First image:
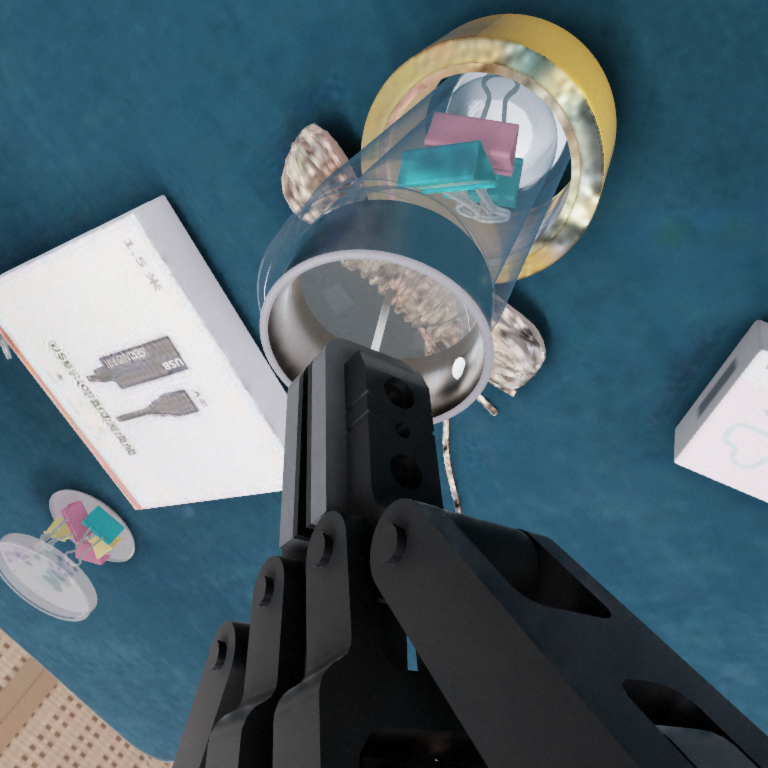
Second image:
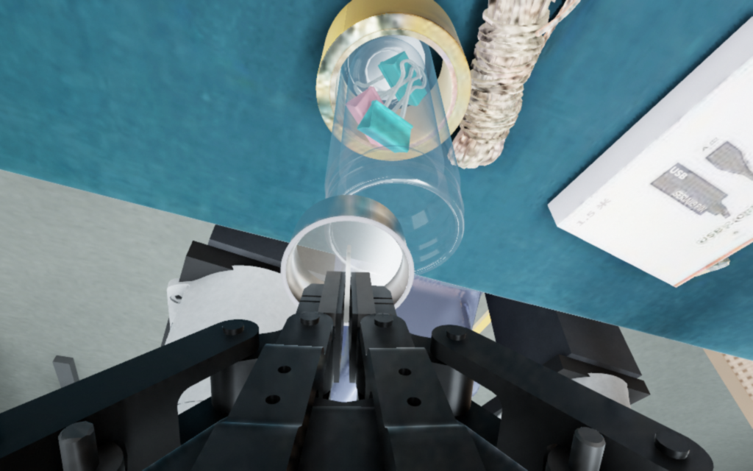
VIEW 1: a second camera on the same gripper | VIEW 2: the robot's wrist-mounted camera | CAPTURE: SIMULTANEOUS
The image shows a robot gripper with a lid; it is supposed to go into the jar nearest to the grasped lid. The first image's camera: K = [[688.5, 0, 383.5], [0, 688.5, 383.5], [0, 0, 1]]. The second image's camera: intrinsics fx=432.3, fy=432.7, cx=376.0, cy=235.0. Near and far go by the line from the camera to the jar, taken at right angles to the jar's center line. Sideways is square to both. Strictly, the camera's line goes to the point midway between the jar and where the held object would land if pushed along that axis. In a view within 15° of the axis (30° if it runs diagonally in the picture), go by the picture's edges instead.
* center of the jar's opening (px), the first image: [359, 321]
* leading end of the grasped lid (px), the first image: [390, 289]
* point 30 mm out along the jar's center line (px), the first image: [312, 385]
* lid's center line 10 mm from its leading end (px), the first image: [383, 316]
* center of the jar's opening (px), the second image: [394, 233]
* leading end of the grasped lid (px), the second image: [349, 245]
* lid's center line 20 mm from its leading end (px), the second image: [348, 272]
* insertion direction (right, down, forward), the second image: [0.00, -0.69, 0.72]
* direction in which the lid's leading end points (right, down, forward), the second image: [-0.04, -0.50, 0.86]
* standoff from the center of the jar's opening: 8 mm
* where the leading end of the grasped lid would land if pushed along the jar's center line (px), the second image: [349, 232]
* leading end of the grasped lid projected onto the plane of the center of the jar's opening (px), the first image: [401, 274]

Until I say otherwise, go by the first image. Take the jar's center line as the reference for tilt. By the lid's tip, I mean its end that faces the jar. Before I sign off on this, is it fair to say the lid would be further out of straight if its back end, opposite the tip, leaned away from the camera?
Yes

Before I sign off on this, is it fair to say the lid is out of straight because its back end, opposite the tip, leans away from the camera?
Yes

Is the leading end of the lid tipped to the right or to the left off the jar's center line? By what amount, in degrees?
13.2° left

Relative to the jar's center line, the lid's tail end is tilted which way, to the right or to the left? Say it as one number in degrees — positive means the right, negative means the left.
+13.2

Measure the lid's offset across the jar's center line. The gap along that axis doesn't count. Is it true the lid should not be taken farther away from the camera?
No

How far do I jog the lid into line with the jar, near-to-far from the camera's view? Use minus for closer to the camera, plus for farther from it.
+19 mm

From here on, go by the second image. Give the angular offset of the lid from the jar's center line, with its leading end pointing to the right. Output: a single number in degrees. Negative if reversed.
-1.8

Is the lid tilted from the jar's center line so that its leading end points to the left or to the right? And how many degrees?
1.8° left

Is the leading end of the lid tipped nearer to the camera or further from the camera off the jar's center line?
further

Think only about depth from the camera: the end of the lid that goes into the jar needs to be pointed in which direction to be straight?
Toward the camera
